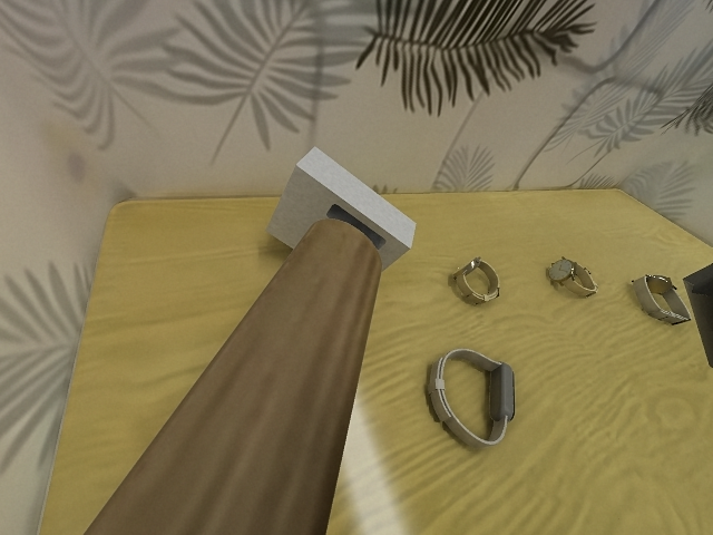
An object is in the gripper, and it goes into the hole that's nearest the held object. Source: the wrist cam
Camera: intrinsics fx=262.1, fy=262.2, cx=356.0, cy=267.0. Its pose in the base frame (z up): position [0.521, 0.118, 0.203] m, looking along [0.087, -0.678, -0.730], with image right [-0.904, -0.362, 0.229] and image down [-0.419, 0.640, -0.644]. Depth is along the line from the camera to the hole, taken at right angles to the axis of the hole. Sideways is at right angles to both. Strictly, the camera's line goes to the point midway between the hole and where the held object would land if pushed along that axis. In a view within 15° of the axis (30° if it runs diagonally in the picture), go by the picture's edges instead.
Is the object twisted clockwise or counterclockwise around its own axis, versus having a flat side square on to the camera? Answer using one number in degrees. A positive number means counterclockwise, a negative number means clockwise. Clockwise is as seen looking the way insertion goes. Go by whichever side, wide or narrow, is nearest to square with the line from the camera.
-12
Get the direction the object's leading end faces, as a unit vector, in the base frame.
[0.13, -0.98, -0.15]
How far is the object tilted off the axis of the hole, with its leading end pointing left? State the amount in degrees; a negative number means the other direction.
1
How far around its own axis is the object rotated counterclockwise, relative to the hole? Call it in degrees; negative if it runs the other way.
2
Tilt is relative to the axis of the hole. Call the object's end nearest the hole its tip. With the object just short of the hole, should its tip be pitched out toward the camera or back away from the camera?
Out toward the camera
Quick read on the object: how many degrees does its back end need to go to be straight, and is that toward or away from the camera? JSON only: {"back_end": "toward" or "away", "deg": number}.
{"back_end": "away", "deg": 9}
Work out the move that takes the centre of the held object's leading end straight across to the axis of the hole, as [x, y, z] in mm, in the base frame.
[1.0, 0.1, -15.0]
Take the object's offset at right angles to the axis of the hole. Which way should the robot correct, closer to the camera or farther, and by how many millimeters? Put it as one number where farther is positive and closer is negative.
+15.0 mm
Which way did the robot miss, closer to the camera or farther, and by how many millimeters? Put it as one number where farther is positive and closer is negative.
-15.0 mm
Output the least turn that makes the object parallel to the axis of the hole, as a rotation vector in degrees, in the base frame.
[-9, -1, -2]
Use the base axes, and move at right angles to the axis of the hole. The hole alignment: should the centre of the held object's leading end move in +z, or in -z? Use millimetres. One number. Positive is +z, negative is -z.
-15.0
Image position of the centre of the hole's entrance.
(356, 228)
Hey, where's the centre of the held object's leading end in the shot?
(352, 234)
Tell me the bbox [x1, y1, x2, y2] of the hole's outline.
[325, 202, 387, 251]
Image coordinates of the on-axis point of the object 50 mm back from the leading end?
(331, 281)
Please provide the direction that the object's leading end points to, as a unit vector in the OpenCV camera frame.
[0.20, -0.58, 0.79]
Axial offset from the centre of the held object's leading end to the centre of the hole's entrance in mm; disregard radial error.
26.5 mm
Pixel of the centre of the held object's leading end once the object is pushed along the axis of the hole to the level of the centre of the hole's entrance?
(362, 213)
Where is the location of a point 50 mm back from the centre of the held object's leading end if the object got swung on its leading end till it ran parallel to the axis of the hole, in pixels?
(326, 289)
